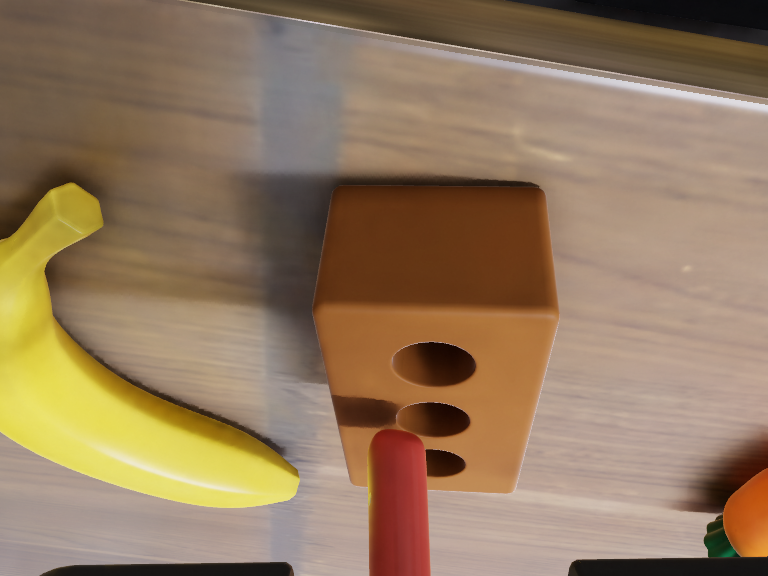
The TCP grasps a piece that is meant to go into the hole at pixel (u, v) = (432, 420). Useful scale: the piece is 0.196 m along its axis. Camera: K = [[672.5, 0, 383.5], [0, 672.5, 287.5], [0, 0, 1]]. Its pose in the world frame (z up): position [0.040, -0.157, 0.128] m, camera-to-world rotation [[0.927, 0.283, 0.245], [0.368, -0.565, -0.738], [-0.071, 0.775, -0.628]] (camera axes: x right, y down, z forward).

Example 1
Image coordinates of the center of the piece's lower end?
(395, 434)

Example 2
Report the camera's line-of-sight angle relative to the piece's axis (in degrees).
62°

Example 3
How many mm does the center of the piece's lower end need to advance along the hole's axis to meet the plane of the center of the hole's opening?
6.1 mm

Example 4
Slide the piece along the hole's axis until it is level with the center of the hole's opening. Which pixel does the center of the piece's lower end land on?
(397, 414)

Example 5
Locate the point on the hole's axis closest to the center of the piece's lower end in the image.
(432, 441)

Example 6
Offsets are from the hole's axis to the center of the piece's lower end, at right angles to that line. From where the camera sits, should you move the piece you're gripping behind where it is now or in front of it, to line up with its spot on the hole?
Behind

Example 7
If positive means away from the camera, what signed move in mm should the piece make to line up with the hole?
+2.6 mm

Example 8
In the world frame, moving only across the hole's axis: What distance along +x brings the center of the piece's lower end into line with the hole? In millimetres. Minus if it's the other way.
9.9

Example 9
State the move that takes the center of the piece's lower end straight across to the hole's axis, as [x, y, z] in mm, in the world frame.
[9.9, 1.3, 0.0]

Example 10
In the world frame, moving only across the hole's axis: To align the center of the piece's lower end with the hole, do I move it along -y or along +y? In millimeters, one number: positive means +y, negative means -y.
1.3

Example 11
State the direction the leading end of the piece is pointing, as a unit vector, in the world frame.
[0.00, -0.02, -1.00]

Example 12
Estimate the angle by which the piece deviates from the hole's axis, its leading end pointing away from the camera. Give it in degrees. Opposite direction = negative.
1

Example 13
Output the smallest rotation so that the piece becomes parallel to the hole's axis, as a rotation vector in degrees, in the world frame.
[1, 0, 0]

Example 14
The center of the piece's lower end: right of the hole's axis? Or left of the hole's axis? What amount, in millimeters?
Left, 9.6 mm

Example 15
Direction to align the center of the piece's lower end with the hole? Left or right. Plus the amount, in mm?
Right, 9.6 mm
